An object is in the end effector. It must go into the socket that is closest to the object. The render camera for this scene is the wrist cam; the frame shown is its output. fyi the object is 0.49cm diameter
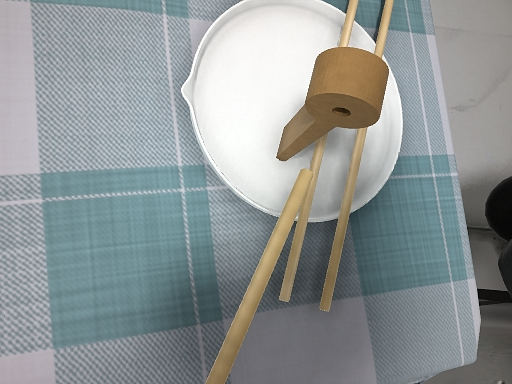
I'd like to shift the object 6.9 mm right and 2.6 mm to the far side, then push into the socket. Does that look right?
Not yet. Swing the object's back end 8.1 degrees right and 14.0 degrees to the far side, pivoting on its leading end. Then make that move, and push it straight in.
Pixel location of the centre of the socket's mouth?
(341, 112)
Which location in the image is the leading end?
(307, 172)
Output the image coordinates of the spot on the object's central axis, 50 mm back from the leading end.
(250, 303)
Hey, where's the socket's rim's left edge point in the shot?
(331, 110)
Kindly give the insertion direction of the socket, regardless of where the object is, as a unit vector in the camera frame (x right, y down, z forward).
[0.25, -0.94, 0.24]
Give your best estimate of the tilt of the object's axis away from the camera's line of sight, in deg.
58.6 degrees
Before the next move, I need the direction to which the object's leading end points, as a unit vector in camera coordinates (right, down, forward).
[0.39, -0.80, 0.45]
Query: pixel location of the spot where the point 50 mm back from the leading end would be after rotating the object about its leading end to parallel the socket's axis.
(272, 316)
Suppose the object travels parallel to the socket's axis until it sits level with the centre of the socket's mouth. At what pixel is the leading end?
(323, 104)
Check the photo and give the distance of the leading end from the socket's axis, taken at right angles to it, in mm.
7.3 mm
